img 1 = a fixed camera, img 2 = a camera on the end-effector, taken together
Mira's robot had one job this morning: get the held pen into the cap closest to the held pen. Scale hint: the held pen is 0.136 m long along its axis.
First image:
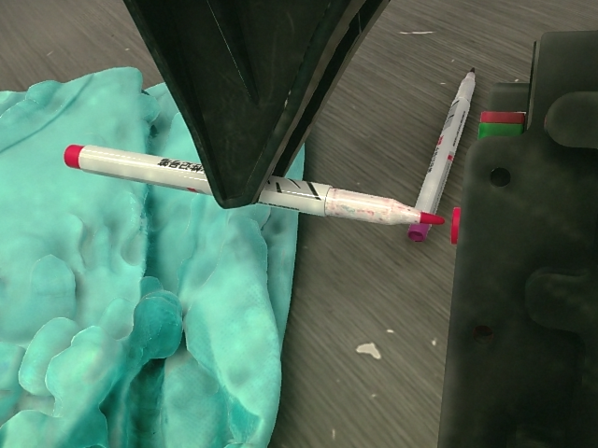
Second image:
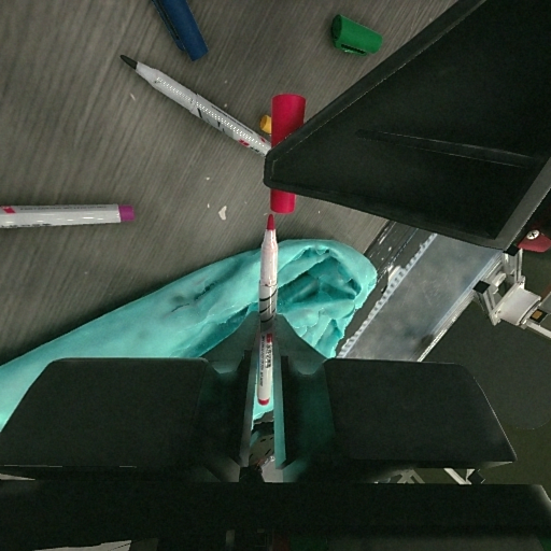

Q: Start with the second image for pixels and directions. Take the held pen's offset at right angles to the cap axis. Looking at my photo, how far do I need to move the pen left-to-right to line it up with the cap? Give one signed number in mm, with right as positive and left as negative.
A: +5 mm
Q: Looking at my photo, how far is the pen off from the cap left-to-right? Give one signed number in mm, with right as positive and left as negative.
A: -5 mm
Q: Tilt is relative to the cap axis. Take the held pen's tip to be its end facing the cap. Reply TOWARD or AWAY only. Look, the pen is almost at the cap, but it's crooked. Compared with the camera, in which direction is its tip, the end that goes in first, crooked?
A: AWAY
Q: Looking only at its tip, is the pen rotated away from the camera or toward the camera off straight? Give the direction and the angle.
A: Away from the camera, 6°
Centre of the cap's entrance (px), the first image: [452, 225]
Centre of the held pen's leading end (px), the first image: [444, 221]
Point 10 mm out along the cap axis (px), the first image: [417, 222]
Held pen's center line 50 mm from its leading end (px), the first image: [288, 194]
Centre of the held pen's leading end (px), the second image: [271, 213]
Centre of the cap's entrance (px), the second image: [282, 209]
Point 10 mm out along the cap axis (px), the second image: [280, 229]
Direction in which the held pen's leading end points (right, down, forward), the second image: [0.05, -0.87, -0.49]
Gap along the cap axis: 3 mm
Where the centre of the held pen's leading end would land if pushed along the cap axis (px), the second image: [271, 208]
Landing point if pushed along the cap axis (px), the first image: [453, 222]
